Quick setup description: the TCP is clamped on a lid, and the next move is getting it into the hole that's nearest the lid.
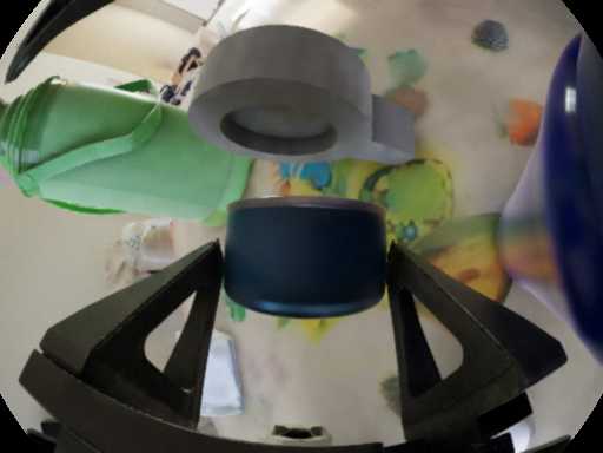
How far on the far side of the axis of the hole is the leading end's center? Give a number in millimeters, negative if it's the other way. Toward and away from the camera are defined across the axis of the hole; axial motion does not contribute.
-36.1
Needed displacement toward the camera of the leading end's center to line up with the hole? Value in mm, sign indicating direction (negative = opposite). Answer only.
-36.1
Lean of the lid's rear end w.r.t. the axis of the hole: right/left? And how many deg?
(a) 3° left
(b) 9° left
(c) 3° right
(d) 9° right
c
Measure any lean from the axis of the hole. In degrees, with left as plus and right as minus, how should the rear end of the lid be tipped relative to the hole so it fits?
+3°
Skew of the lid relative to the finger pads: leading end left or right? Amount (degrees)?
Right, 1°
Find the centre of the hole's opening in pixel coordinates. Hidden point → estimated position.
(278, 135)
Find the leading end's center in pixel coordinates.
(307, 209)
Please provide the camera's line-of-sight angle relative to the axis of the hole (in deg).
66°
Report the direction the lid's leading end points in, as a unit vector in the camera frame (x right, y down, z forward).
[0.03, -1.00, 0.05]
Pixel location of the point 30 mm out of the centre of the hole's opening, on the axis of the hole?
(272, 179)
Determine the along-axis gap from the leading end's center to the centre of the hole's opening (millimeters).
50.5 mm
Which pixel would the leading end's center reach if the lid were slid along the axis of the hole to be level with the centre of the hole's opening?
(316, 110)
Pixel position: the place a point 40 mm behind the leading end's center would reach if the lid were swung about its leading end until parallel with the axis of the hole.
(298, 297)
